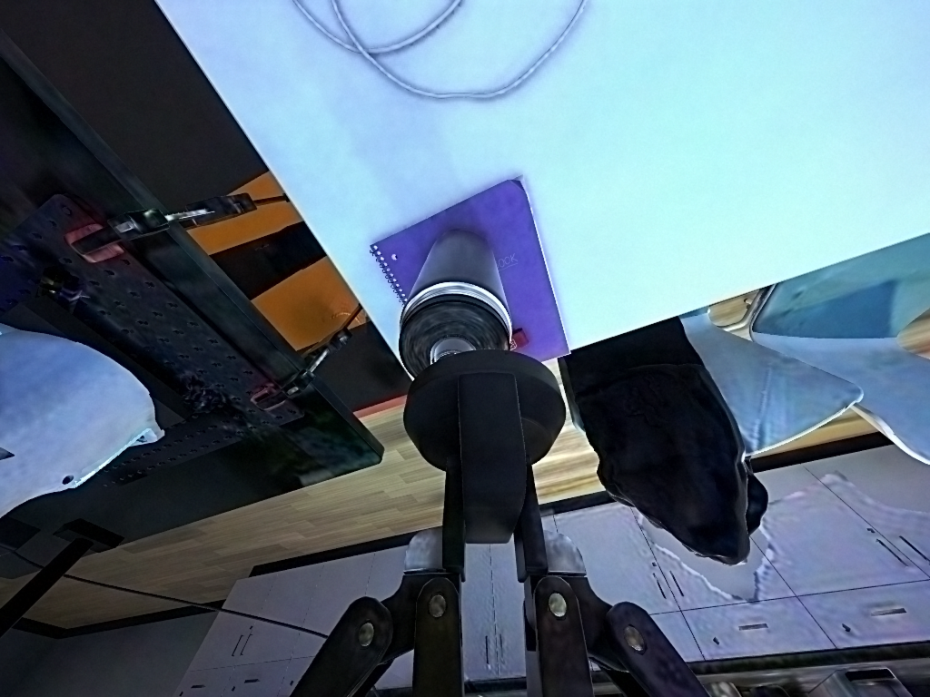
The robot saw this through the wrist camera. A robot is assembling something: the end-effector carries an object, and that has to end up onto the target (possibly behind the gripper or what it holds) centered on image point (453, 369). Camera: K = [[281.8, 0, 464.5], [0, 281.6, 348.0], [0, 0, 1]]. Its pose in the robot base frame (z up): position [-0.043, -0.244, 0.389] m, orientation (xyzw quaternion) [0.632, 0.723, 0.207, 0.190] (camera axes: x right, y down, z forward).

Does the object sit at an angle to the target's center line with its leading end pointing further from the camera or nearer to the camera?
nearer

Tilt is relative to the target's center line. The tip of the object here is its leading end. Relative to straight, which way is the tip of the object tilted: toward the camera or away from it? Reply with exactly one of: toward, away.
toward

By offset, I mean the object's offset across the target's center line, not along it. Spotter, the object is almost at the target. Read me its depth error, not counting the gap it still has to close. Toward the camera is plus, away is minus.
+3.7 mm

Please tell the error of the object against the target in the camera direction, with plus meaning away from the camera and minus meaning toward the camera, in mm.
-3.7 mm

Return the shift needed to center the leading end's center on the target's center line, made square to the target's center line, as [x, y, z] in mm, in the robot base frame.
[5.8, -16.1, 0.0]

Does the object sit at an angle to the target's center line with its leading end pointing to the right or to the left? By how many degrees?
left, 1.3°

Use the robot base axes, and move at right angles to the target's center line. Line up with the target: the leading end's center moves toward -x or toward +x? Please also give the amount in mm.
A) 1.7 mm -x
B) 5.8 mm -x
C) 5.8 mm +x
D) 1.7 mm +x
C

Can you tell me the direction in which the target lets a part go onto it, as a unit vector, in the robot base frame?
[0.00, 0.00, -1.00]

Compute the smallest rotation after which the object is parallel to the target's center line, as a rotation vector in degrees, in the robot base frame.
[2, -9, 0]

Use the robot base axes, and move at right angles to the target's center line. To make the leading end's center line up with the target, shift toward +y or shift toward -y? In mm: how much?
-y, 16.1 mm
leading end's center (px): (482, 403)
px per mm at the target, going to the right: 1.6
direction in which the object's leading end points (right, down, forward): [-0.01, -0.67, 0.74]
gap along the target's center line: 33.9 mm
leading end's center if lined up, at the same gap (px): (450, 408)
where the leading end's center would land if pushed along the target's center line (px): (480, 364)
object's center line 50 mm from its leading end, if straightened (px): (488, 501)
